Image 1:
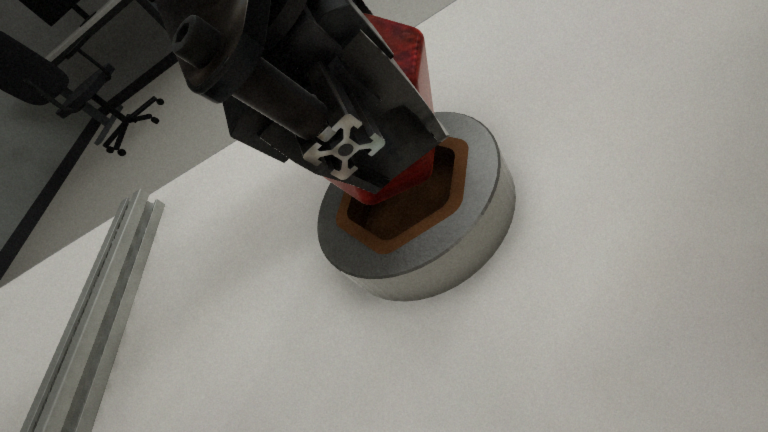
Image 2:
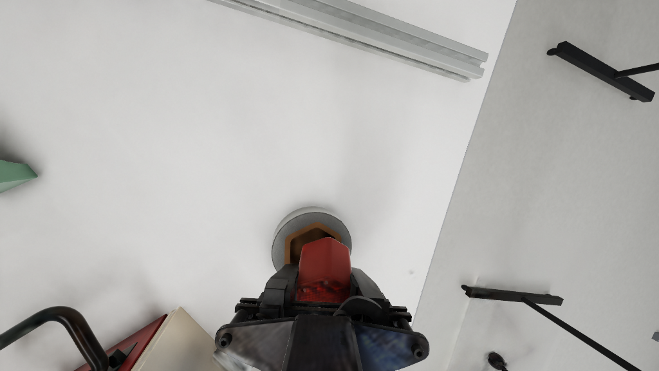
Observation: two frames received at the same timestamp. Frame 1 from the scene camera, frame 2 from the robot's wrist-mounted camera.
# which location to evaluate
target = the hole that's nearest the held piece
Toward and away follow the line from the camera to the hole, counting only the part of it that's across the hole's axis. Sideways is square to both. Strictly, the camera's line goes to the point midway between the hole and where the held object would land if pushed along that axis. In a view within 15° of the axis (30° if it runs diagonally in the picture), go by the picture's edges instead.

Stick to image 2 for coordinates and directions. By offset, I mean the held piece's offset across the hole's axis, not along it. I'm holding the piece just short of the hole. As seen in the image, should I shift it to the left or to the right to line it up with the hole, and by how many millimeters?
To the left, 8.5 mm
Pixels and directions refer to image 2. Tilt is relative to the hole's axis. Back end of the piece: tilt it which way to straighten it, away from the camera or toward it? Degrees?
Toward the camera, 10°
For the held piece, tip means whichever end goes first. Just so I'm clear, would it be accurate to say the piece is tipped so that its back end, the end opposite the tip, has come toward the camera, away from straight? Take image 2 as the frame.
No
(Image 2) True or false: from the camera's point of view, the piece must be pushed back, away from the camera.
False
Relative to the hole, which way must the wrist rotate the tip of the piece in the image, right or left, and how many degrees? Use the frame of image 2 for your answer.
Left, 17 degrees
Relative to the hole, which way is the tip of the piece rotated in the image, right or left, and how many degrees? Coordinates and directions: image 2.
Right, 17 degrees
